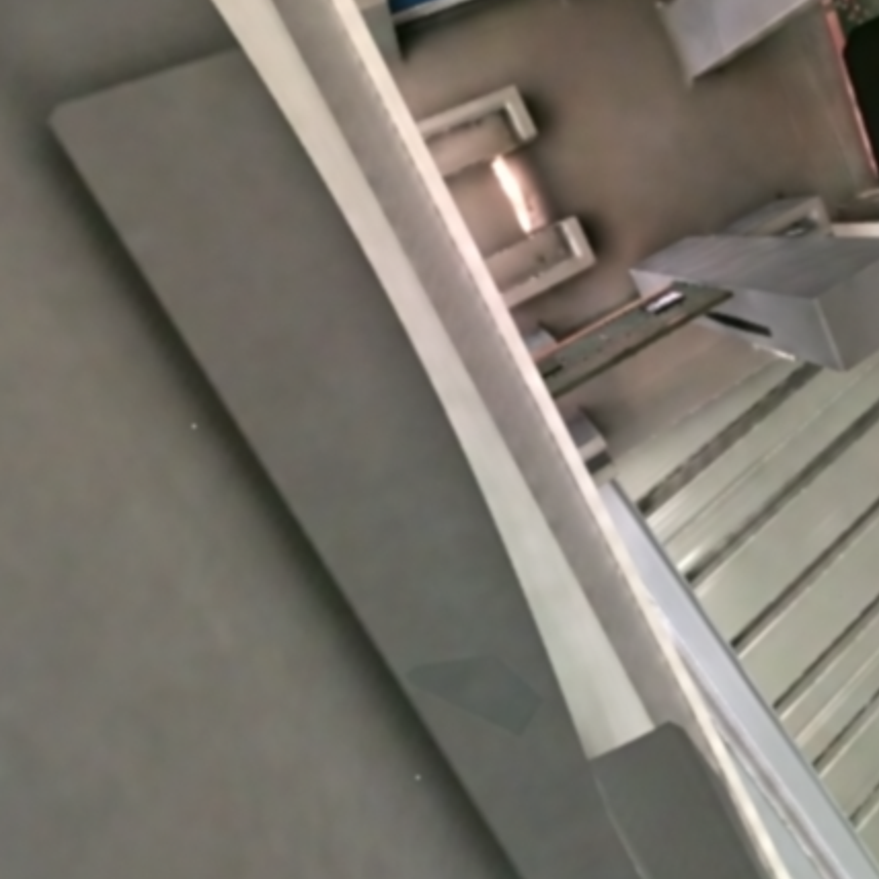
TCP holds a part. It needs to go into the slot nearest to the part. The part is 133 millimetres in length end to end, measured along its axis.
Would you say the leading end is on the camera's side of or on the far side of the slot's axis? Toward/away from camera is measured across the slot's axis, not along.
far side

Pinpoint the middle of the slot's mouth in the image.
[733, 322]

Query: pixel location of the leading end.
[701, 286]

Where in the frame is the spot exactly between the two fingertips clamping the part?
[469, 425]

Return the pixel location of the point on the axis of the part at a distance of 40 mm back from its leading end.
[570, 360]

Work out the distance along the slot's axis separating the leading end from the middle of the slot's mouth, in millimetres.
1.5 mm

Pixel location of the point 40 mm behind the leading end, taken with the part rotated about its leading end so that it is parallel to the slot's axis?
[571, 360]

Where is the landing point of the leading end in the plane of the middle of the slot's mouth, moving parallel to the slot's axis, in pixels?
[706, 284]
